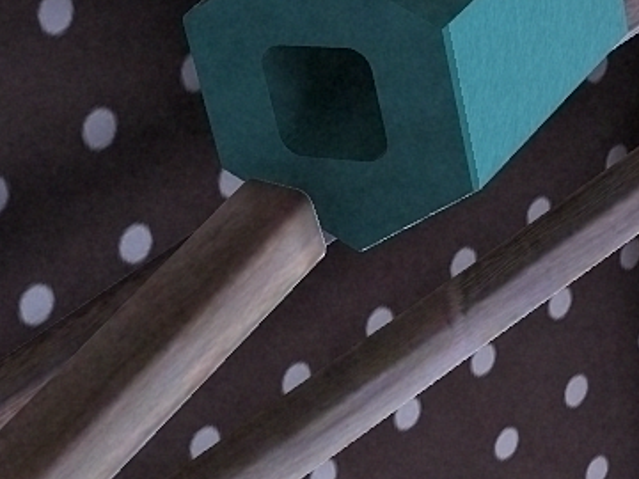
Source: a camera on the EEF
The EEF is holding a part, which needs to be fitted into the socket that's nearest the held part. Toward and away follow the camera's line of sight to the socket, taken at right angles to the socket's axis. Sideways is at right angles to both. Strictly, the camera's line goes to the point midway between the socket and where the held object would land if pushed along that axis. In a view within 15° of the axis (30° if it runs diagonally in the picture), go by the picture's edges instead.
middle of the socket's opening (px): x=324, y=103
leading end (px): x=288, y=213
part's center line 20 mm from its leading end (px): x=118, y=386
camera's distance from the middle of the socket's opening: 16.2 cm
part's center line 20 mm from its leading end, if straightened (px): x=134, y=363
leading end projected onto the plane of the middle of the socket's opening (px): x=365, y=139
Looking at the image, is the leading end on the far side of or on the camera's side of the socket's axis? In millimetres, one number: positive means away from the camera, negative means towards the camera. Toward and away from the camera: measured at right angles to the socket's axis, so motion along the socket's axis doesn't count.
0
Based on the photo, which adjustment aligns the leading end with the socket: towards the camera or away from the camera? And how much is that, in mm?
0 mm
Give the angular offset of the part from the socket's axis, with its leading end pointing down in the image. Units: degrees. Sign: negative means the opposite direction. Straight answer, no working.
-1.2
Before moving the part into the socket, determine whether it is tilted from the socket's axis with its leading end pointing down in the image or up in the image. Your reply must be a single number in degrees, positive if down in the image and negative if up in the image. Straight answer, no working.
-1.2
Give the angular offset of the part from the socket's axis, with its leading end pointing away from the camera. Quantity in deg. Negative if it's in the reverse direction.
-10.5
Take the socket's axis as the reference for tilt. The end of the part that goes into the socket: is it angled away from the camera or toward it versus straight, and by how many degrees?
Toward the camera, 10.5°
